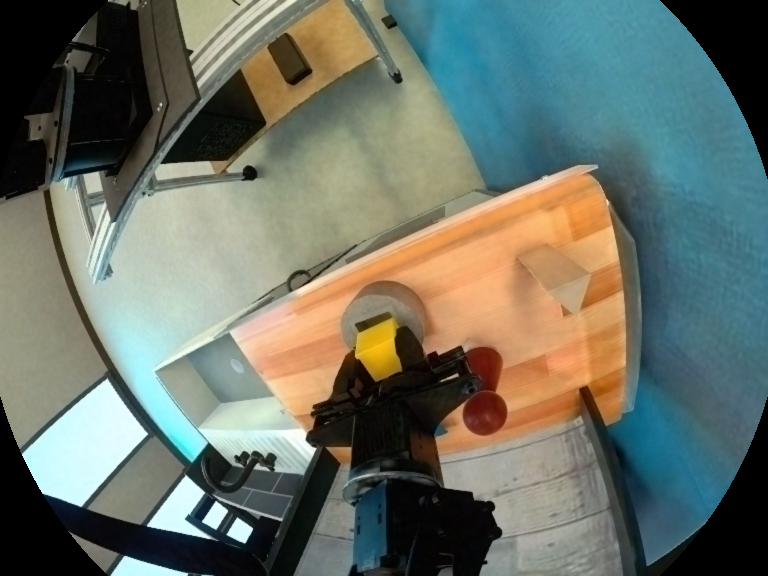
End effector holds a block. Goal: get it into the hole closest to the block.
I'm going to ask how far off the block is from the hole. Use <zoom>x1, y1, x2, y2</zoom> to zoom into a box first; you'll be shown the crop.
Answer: <zoom>330, 270, 440, 380</zoom>
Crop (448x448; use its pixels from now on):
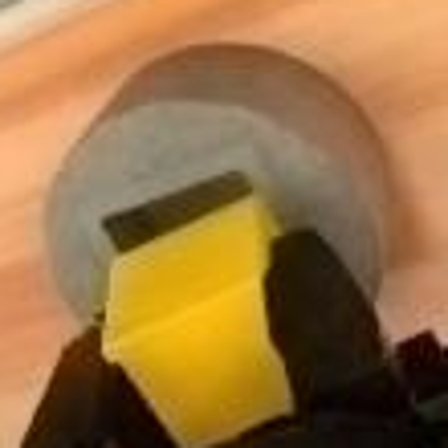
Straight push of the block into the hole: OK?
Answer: No. Tilt the block's tail end 12° left and 6° away from the camera, pivoting on its leading end. Move the block 0.0045 m left. Then guide it straight in.
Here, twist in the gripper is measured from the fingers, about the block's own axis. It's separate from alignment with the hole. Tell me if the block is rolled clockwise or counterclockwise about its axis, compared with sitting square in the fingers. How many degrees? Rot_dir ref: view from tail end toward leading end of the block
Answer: 0°
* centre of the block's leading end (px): [221, 286]
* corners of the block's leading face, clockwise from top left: [110, 257], [258, 188], [329, 313], [188, 374]
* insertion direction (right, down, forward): [0.22, -0.37, 0.90]
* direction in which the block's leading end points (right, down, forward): [-0.01, -0.36, 0.93]
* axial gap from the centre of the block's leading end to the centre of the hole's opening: 0.0050 m
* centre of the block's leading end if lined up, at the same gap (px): [199, 276]
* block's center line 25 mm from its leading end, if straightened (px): [188, 367]
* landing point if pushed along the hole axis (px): [227, 272]
